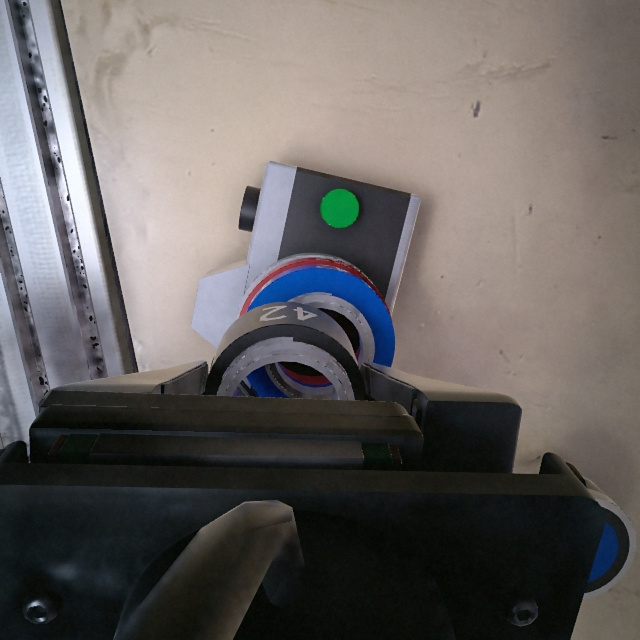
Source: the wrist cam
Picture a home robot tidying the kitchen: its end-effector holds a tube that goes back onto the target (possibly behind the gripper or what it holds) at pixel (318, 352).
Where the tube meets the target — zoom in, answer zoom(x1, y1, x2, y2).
zoom(140, 190, 460, 510)
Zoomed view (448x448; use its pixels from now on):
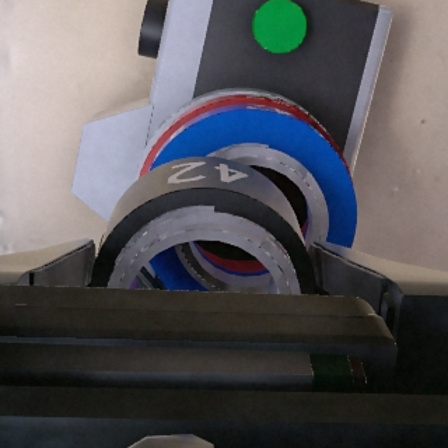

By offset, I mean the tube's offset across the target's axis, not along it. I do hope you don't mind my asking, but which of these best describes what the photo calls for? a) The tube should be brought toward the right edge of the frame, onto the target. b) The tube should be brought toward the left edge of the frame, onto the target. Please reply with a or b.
a

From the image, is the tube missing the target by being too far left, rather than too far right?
Yes
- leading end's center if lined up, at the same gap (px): (251, 235)
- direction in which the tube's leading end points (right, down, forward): [-0.06, -0.29, 0.95]
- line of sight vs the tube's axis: 22°
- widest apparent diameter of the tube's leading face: 197 px
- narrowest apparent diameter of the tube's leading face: 182 px
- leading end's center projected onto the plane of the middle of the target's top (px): (203, 242)
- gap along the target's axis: 7.2 mm

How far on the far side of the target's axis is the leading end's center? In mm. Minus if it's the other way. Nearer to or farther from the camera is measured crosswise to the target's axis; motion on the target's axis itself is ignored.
3.2

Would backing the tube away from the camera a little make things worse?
Yes
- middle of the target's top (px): (249, 227)
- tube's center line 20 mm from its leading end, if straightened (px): (202, 276)
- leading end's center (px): (203, 250)
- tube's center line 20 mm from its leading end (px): (203, 283)
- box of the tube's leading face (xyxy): [104, 155, 301, 339]
